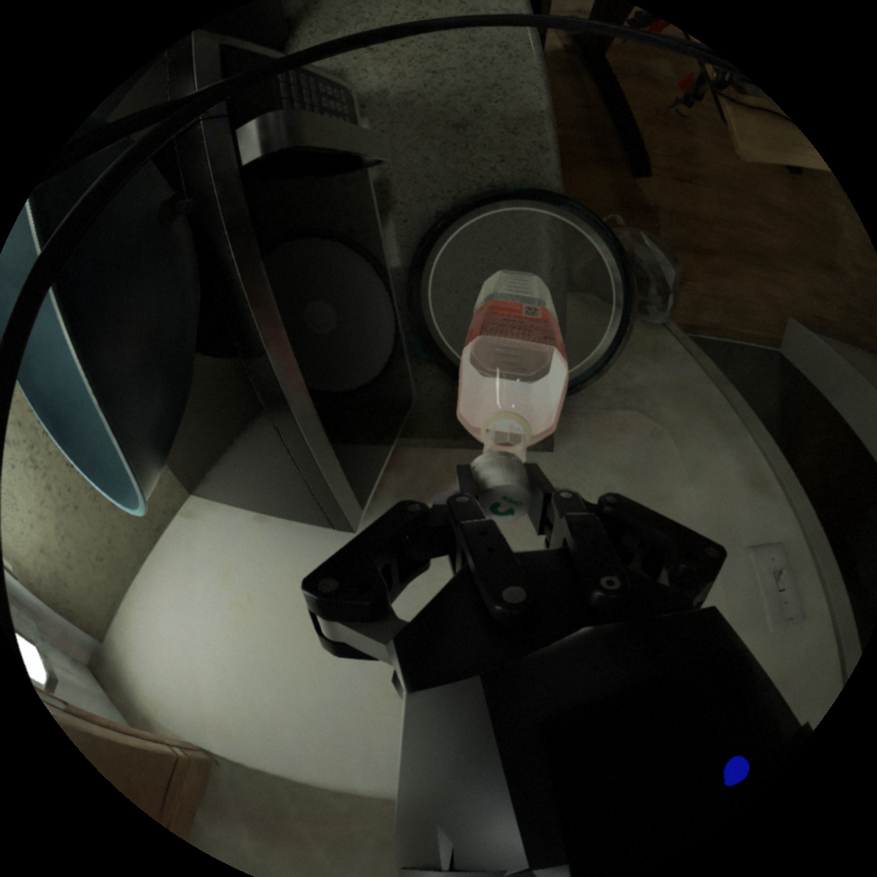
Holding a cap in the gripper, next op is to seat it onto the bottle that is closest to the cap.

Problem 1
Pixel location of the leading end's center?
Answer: [495, 472]

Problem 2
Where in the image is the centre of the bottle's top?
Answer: [504, 456]

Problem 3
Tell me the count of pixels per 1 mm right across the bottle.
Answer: 1.7

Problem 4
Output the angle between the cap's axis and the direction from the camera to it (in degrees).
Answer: 45

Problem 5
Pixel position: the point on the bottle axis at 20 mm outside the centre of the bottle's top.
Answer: [501, 482]

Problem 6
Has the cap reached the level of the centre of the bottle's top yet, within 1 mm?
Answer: no

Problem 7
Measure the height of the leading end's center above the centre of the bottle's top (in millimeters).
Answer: 18

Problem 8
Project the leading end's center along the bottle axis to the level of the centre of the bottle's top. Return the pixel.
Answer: [498, 449]

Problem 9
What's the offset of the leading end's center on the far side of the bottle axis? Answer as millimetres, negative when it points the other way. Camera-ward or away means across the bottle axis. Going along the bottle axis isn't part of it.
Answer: -5

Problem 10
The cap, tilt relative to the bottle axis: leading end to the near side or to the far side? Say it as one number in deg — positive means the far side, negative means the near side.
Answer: +4

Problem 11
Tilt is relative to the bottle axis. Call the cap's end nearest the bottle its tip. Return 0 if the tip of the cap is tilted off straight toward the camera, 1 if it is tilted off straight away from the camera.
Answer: 1

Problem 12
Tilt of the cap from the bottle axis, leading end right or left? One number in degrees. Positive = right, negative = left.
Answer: -13

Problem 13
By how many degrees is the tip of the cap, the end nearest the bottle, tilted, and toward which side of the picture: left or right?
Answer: 13° to the left

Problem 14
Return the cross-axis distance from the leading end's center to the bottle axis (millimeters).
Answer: 6
